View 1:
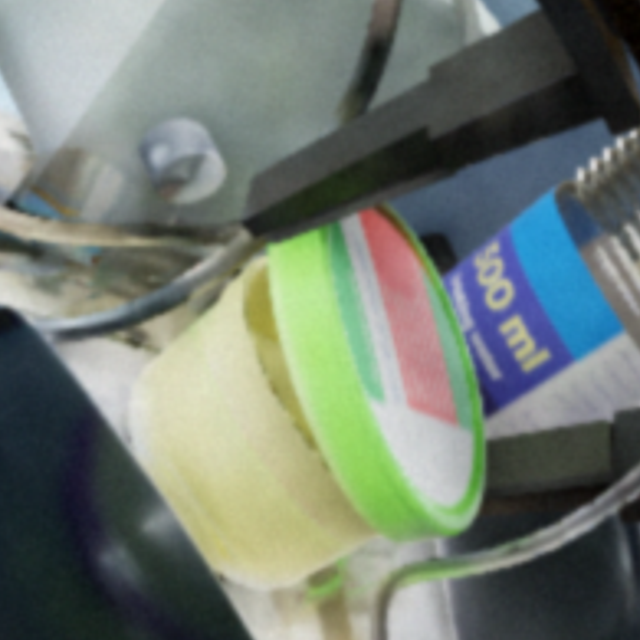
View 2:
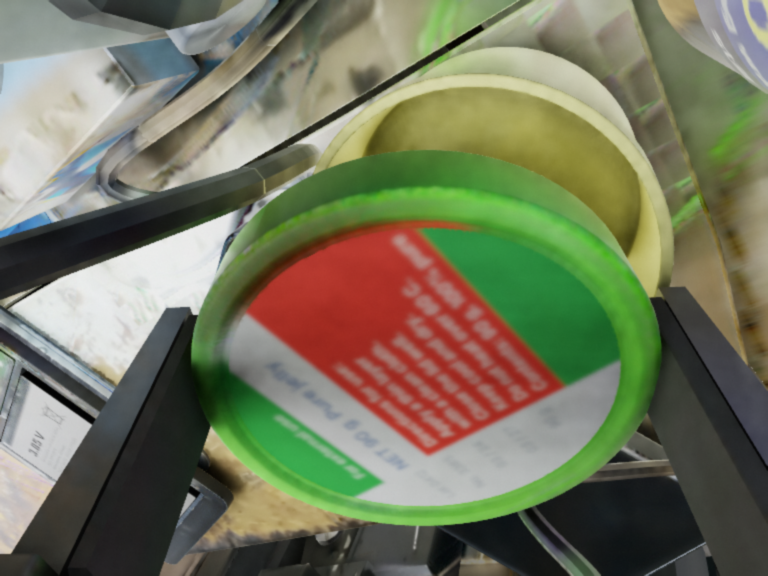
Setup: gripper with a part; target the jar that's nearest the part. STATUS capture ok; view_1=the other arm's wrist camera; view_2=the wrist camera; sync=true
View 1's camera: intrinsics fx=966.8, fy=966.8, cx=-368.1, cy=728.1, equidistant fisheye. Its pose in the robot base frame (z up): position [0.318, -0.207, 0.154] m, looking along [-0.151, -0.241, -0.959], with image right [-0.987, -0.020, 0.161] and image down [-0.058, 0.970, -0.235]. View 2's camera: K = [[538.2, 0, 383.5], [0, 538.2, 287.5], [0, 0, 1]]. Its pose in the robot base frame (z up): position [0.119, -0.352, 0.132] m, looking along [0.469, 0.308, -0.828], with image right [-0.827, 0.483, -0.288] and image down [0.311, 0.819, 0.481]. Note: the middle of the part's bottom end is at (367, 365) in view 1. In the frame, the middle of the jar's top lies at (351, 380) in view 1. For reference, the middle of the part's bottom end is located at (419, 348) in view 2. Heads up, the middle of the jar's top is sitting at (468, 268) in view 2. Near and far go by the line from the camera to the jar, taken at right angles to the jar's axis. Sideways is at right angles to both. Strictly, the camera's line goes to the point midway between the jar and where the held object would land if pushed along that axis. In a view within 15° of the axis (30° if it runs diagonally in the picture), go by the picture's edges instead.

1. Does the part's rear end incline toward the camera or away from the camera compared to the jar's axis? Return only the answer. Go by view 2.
away
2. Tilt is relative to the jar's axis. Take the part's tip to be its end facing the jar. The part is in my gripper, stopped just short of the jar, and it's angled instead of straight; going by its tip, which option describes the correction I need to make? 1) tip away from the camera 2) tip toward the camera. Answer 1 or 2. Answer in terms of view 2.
1
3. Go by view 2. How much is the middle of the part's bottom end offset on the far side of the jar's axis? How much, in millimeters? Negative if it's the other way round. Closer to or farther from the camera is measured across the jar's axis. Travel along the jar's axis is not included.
12
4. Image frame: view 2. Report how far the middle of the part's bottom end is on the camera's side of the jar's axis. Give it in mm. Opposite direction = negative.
-12
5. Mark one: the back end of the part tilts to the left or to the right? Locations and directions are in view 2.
right
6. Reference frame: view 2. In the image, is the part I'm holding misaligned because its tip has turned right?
No
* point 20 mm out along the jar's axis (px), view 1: (414, 333)
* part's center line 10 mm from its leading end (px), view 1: (408, 352)
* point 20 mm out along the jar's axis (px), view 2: (447, 330)
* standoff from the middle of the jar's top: 12 mm
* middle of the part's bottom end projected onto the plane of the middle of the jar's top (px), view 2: (434, 313)
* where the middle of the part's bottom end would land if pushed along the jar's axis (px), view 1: (330, 392)
